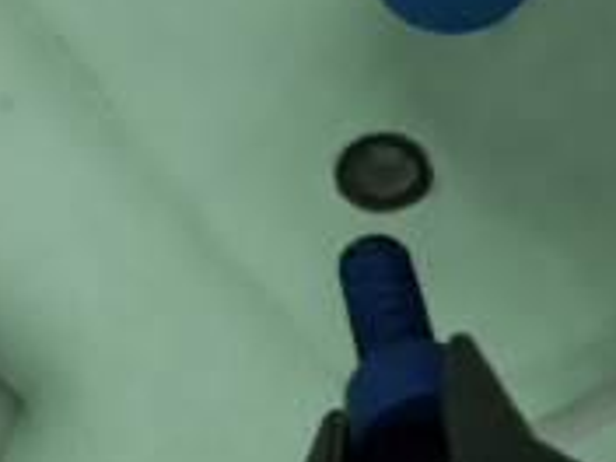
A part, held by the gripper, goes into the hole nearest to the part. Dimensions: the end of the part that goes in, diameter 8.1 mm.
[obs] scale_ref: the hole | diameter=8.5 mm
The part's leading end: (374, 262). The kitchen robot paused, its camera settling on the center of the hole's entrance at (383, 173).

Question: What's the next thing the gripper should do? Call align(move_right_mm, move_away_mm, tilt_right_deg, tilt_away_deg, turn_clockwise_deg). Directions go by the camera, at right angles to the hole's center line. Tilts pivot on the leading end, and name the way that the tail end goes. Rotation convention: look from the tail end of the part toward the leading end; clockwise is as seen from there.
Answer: align(1.1, 7.0, -10, -2, 0)
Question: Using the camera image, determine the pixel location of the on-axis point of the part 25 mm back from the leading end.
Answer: (416, 422)
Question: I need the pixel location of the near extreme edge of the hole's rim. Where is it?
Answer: (383, 145)
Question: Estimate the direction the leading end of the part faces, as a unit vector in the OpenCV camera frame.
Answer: [-0.25, -0.41, 0.88]
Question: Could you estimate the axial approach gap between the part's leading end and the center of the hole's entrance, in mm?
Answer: 29.2 mm
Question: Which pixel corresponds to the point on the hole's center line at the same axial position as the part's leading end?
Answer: (383, 313)
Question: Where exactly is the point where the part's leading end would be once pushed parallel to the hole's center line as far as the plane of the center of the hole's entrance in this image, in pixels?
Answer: (375, 127)
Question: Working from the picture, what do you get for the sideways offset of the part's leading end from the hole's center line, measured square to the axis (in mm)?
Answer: 7.1 mm
